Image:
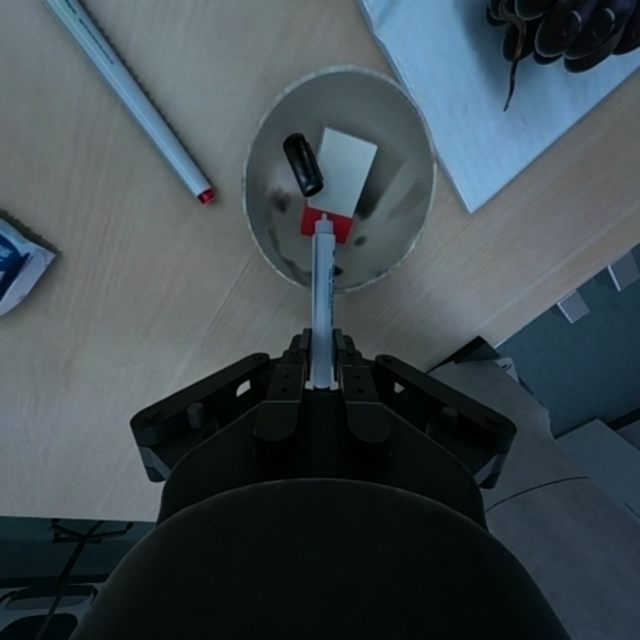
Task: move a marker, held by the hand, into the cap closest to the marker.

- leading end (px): (324, 213)
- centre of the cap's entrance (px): (313, 191)
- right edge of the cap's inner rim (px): (322, 186)
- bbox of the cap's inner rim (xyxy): [305, 185, 322, 197]
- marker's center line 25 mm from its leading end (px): (323, 253)
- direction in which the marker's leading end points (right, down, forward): [0.01, -0.98, -0.22]
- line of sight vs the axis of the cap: 73 deg
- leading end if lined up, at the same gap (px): (324, 215)
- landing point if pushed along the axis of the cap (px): (313, 188)
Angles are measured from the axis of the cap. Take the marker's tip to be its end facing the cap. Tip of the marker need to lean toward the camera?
Yes
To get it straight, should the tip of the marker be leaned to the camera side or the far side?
Lean it 3° to the camera side.
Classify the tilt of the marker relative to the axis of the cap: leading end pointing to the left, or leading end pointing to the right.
right
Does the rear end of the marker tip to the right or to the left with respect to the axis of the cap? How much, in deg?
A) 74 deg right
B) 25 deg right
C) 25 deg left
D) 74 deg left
C
